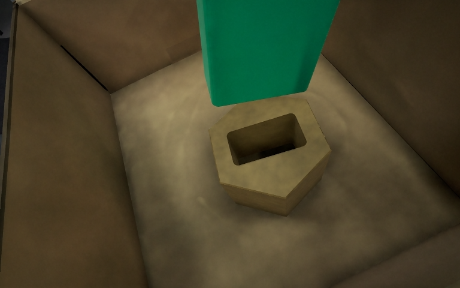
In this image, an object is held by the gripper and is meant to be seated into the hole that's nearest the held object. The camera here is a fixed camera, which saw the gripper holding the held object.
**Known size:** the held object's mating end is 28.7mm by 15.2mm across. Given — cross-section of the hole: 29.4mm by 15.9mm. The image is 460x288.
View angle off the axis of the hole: 28°
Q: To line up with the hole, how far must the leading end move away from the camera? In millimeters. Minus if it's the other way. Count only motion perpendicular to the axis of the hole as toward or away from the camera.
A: -3.9
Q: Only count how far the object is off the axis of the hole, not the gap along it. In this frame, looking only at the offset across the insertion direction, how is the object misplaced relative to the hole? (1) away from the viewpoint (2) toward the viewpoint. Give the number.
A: 1
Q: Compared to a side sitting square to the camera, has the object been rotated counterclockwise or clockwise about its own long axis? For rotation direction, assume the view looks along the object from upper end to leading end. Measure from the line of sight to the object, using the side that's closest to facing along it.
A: Counterclockwise
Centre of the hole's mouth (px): [264, 138]
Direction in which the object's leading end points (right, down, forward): [0.00, 0.54, 0.84]
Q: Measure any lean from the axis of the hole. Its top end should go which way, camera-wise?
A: Toward the camera.
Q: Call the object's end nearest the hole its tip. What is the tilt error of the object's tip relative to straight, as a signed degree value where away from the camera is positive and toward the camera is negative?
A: -4°
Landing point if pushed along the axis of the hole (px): [263, 130]
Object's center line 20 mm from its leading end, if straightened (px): [244, 23]
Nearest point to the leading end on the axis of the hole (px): [256, 91]
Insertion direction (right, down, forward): [0.21, 0.45, 0.87]
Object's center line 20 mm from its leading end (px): [262, 16]
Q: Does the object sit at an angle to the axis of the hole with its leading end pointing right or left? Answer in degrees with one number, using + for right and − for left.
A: -13
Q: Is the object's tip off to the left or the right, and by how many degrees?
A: The left, 13°
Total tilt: 13°
